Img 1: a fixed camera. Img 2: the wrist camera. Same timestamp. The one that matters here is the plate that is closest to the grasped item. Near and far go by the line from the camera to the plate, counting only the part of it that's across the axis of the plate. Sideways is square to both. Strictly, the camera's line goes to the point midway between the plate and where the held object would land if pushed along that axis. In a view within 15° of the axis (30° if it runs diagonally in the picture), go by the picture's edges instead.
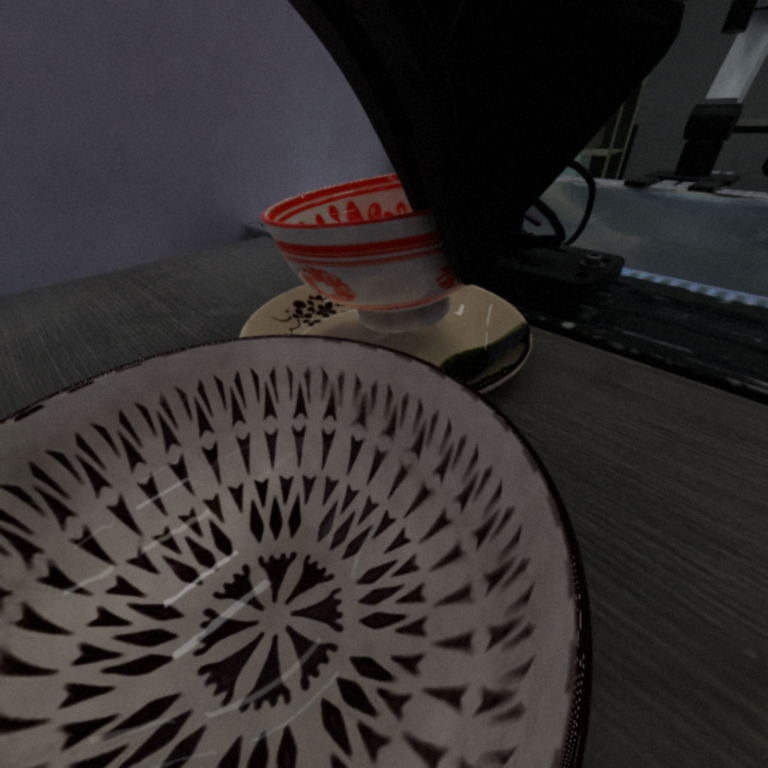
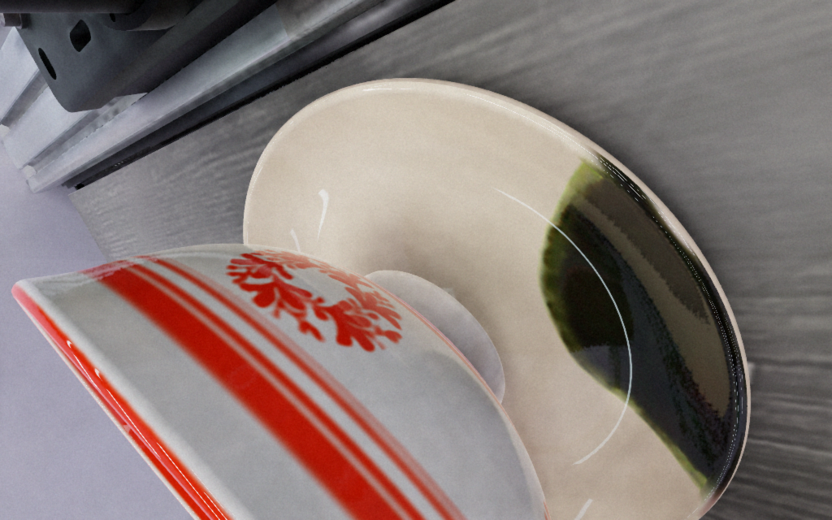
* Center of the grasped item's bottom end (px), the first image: (404, 312)
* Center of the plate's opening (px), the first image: (383, 321)
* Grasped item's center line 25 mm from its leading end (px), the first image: (398, 266)
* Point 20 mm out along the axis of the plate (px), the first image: (382, 285)
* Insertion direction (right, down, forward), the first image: [0.02, 0.81, 0.58]
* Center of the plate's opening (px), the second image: (421, 358)
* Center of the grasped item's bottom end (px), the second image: (424, 344)
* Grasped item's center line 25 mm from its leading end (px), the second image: (363, 412)
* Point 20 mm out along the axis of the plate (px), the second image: (380, 404)
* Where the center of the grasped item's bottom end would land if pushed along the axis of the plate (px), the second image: (432, 335)
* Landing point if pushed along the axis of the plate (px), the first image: (404, 319)

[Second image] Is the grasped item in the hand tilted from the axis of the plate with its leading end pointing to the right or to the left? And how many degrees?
Right, 0.3°

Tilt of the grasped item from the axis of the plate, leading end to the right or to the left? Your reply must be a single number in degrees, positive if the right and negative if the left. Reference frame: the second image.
0.3

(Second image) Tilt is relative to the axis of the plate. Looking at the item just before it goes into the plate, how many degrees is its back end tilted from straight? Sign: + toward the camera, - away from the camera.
-7.4°

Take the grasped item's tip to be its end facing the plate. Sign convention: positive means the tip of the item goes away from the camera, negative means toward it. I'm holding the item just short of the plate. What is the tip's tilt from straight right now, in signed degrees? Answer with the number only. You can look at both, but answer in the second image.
-7.4

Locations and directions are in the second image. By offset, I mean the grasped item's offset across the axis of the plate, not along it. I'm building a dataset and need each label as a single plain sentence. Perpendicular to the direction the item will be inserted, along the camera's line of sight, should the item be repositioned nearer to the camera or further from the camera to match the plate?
It should be repositioned further from the camera.

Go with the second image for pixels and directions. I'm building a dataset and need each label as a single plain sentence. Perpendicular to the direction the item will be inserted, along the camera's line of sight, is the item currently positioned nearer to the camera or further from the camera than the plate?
It is positioned nearer to the camera.

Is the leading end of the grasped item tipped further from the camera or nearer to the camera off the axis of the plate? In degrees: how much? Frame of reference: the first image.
Nearer, 0.7°

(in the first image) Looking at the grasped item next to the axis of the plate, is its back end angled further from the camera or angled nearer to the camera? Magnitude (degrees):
Further, 0.7°

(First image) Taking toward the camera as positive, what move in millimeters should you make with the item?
1.1 mm
